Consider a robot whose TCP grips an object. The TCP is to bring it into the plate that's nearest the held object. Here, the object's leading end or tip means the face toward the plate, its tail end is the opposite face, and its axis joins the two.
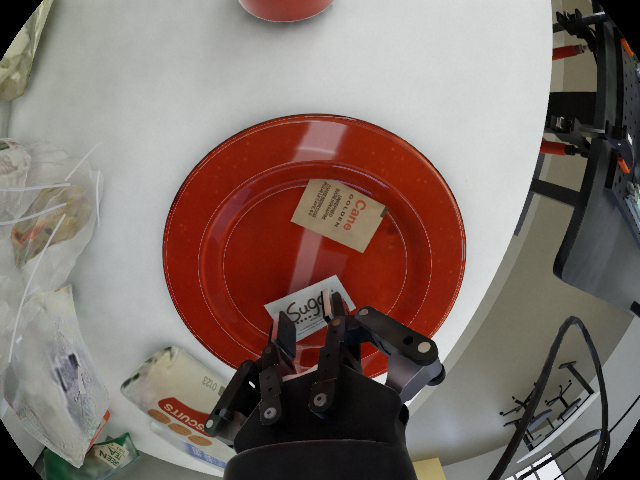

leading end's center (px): (310, 309)
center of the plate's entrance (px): (309, 290)
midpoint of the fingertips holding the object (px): (307, 307)
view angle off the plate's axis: 32.5°
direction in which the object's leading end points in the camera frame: [0.03, -0.23, 0.97]
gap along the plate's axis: 4.7 mm
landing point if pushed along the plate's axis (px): (310, 306)
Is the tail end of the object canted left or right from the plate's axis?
left
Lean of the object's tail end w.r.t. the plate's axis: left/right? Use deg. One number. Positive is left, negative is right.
4.5
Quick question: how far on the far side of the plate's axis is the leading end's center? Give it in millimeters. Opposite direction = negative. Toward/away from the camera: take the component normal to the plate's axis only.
15.5
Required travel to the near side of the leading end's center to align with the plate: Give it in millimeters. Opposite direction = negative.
15.5
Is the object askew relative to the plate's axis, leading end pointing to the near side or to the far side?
far side
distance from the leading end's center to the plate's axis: 15.5 mm
